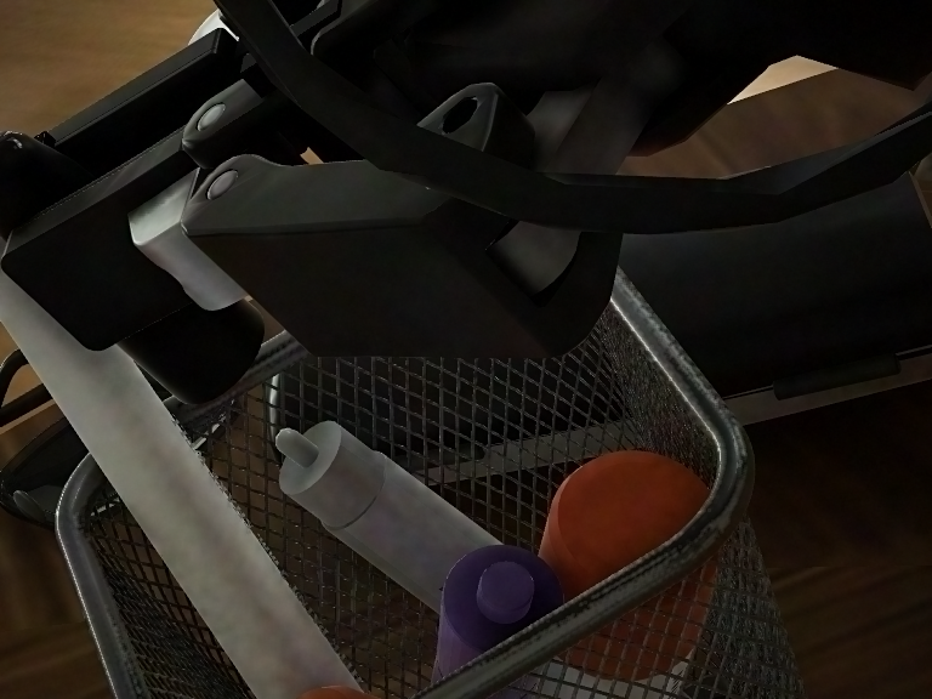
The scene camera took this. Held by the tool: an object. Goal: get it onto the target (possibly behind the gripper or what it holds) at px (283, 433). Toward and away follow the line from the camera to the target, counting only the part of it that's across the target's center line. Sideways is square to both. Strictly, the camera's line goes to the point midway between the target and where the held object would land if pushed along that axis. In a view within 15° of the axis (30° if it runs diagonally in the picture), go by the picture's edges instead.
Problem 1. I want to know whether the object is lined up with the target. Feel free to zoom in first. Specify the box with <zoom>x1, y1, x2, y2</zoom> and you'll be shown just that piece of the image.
<zoom>120, 280, 410, 570</zoom>
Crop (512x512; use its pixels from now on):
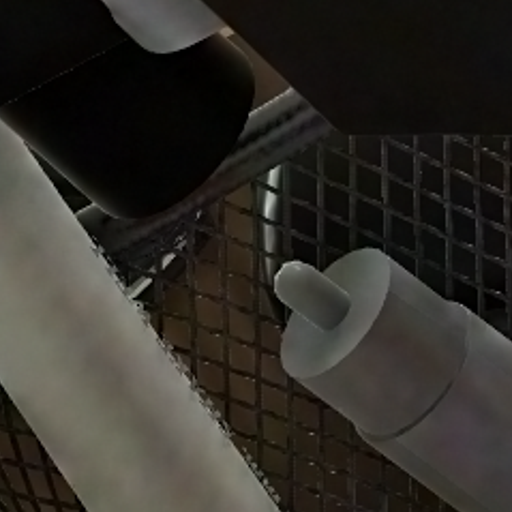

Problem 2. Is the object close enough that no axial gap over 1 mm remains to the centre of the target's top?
no
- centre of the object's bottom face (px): [175, 133]
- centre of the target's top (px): [288, 270]
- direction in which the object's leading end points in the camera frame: [0.60, 0.56, 0.58]

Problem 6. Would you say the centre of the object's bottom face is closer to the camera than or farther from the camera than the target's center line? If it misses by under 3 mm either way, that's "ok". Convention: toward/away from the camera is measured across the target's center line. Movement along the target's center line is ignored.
closer

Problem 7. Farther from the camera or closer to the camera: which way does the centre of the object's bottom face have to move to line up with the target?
farther
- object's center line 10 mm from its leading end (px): [100, 68]
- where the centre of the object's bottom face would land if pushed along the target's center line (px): [288, 313]

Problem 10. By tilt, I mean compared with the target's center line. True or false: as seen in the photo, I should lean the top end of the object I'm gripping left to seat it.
False

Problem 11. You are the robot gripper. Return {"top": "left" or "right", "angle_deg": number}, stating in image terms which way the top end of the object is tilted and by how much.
{"top": "left", "angle_deg": 14}
